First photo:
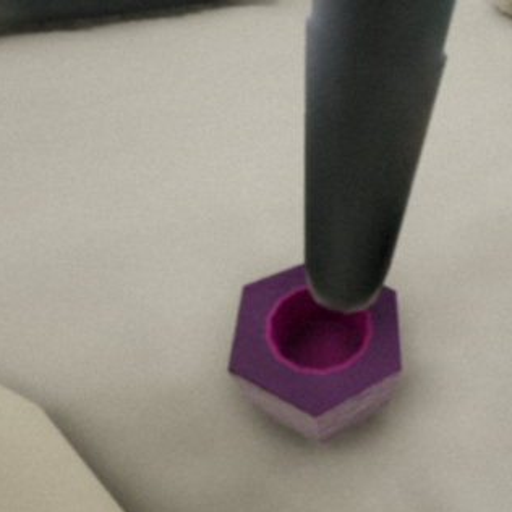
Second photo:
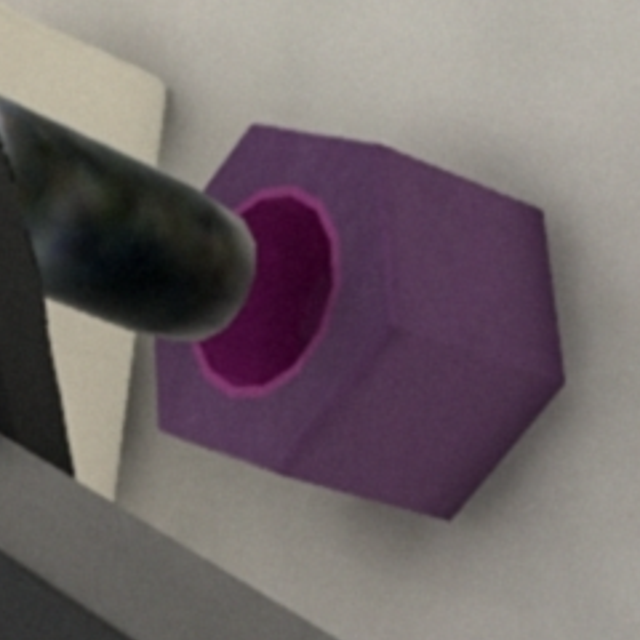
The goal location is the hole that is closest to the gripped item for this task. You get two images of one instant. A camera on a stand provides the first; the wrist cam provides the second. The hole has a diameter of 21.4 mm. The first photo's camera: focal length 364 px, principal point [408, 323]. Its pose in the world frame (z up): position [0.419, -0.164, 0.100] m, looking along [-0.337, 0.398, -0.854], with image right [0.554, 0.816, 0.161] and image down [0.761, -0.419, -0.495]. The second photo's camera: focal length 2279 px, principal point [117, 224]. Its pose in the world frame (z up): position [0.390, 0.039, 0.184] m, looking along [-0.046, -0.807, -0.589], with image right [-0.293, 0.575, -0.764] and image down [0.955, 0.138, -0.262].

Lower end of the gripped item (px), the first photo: [344, 287]
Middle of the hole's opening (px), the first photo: [320, 325]
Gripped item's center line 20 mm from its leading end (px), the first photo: [355, 205]
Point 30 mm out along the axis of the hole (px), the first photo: [311, 230]
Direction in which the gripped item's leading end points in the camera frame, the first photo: [-0.23, 0.58, 0.78]
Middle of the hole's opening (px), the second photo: [262, 290]
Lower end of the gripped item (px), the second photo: [208, 277]
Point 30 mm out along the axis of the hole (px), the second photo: [43, 217]
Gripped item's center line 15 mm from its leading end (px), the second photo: [108, 234]
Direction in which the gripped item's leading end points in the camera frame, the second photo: [0.67, 0.30, 0.68]
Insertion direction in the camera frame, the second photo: [0.76, 0.26, 0.59]
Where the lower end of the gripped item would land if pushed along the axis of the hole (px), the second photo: [292, 306]
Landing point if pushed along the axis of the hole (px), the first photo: [343, 317]
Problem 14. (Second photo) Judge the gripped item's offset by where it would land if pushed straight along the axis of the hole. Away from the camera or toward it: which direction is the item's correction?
Away from the camera.
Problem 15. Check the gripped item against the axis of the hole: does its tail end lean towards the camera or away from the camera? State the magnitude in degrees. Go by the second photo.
7° towards
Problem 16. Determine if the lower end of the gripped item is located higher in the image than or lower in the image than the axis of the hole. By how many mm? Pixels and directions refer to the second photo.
0.5 mm lower
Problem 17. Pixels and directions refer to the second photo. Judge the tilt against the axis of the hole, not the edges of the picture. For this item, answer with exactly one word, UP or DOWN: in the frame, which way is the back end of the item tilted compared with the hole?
UP
